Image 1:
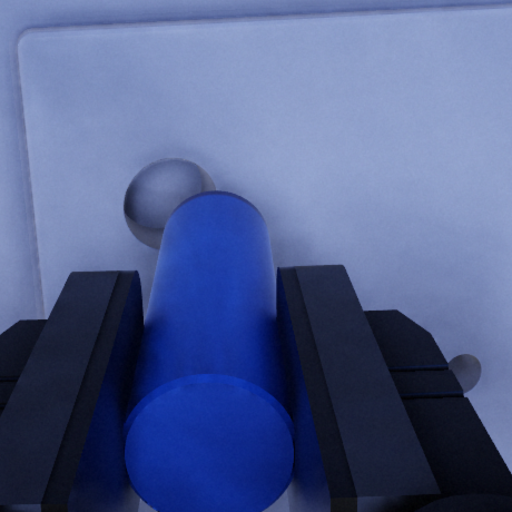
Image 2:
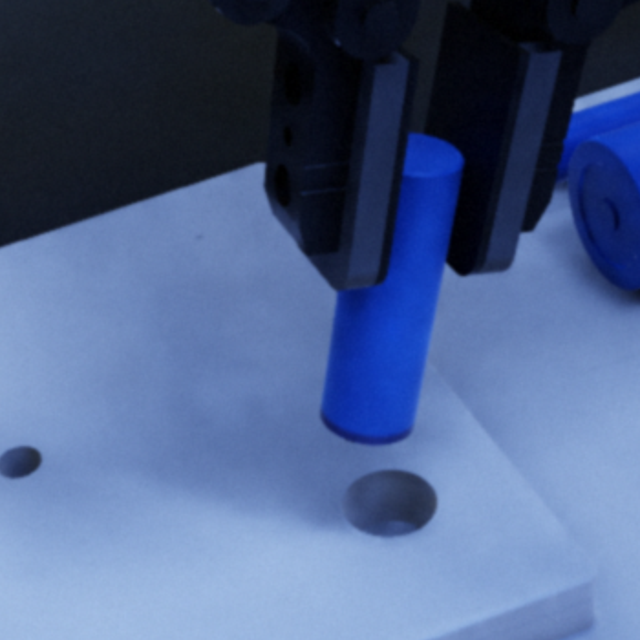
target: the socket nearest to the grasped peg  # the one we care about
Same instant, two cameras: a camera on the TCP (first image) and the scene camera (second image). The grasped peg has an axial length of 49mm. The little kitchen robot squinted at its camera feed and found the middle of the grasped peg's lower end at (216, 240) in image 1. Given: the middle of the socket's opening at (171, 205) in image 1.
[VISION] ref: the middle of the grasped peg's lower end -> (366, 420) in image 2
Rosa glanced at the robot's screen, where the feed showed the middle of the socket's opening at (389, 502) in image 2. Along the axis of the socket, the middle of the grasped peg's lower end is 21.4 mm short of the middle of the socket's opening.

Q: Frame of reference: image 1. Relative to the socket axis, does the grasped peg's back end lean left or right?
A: left

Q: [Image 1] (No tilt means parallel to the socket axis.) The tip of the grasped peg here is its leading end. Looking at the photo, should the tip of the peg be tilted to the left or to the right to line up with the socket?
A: To the left.

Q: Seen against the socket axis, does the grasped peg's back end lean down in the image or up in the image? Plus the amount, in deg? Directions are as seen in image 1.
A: down, 4 degrees

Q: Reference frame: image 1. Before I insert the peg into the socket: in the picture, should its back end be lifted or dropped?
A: Lifted

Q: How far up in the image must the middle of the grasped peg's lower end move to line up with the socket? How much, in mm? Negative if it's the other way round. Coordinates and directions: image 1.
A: -0.3
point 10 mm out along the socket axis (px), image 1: (182, 221)
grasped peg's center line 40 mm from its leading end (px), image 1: (212, 393)
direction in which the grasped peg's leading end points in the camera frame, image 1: [0.00, -0.29, 0.96]
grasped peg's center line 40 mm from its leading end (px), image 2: (402, 207)
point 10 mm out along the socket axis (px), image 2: (386, 462)
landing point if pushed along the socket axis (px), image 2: (374, 508)
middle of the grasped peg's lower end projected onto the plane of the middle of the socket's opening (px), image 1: (188, 202)

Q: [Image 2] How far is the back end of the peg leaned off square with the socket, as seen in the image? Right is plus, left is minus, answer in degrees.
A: 12°

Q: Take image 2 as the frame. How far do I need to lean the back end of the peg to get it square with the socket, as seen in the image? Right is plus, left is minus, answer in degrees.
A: -12°
